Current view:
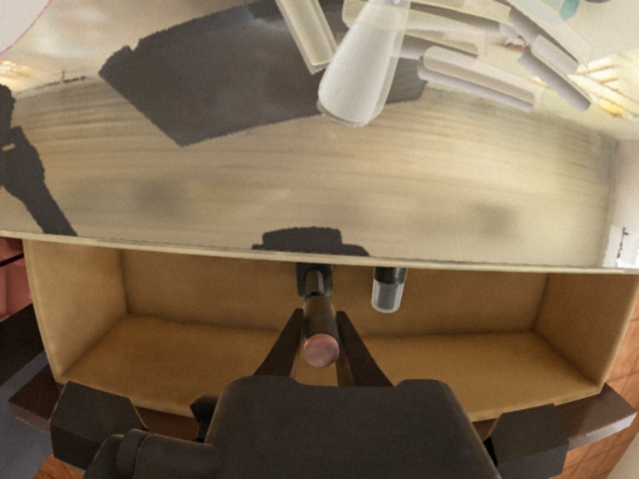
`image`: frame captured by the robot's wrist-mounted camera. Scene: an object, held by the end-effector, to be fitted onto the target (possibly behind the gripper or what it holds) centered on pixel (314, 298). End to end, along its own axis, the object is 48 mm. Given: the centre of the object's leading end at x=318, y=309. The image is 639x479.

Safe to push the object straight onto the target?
Not yet. Shift the object 2 mm to the left and 4 mm away from the viewer. Then slide it straight on.
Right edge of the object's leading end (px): x=333, y=309
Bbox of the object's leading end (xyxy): [302, 295, 333, 323]
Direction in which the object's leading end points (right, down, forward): [-0.03, -0.20, 0.98]
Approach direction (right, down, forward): [-0.02, -0.22, 0.97]
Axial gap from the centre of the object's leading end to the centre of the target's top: 24 mm
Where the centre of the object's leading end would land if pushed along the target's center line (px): x=317, y=293
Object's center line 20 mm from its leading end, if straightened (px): x=318, y=326
